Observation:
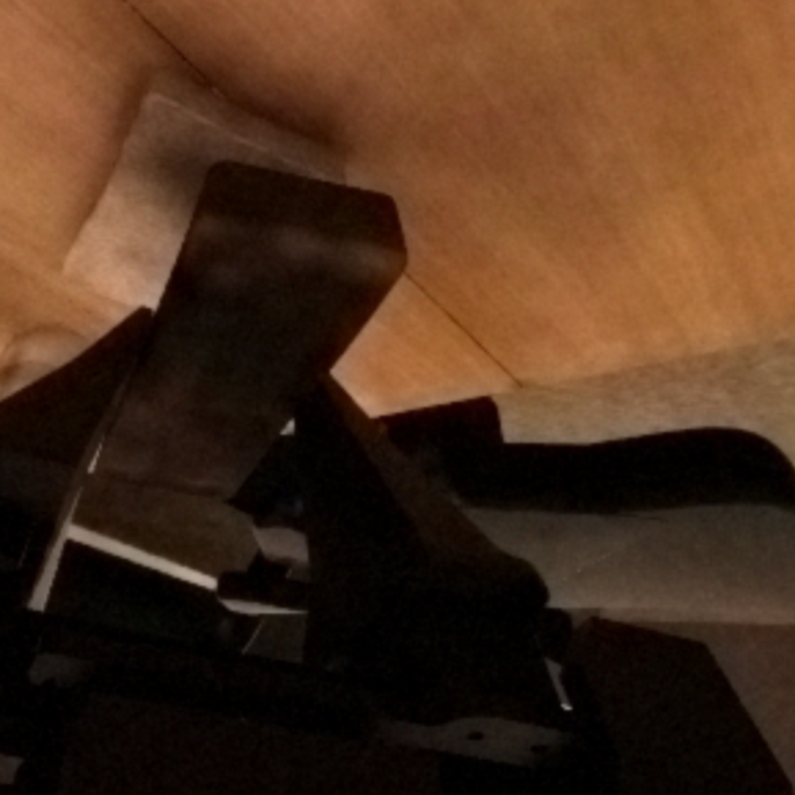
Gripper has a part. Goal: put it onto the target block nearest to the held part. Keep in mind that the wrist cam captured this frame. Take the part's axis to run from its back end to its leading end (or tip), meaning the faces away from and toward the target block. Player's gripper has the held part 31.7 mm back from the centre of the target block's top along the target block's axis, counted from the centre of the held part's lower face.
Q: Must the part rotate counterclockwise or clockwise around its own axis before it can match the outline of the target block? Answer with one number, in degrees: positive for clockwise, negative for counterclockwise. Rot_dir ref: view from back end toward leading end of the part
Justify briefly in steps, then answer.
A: Across its leading end, its midline runs from (156, 300) to (300, 344)
Matched to the target block, that would run from (160, 293) to (295, 350)
So it's rolled about 8° counterclockwise
Answer: 8

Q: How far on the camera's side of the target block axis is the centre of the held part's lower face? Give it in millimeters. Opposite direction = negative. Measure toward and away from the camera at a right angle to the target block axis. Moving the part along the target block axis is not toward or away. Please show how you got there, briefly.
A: Leading end at (230, 322), target block at (181, 243)
Gap along the axis ≈ 31.7 mm
Pushed straight on, it lands at (242, 245)
Its miss has a component of 9.9 px towards the camera
Scale that way ≈ 1.64 px/mm
Offset = 9.9 / 1.64 = 6.0 mm
Answer: 6.0

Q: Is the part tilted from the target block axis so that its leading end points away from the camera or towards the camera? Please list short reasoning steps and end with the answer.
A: If it were straight, the part would be seen about 61° from end-on
It's seen about 49° from end-on
Its back end leans 61 - 49 = 12° towards the camera, so its leading end points away from the camera
Answer: Away

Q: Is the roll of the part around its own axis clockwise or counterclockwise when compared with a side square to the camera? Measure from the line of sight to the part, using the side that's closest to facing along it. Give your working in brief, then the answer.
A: Across its leading end, its midline runs from (156, 300) to (300, 344)
Square to the camera, that would run from (153, 313) to (306, 331)
So it's rolled about 14° clockwise
Answer: Clockwise

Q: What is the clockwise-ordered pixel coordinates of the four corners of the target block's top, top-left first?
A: (144, 94), (349, 193), (203, 335), (54, 280)

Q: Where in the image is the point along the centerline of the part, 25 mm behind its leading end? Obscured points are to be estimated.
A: (221, 391)
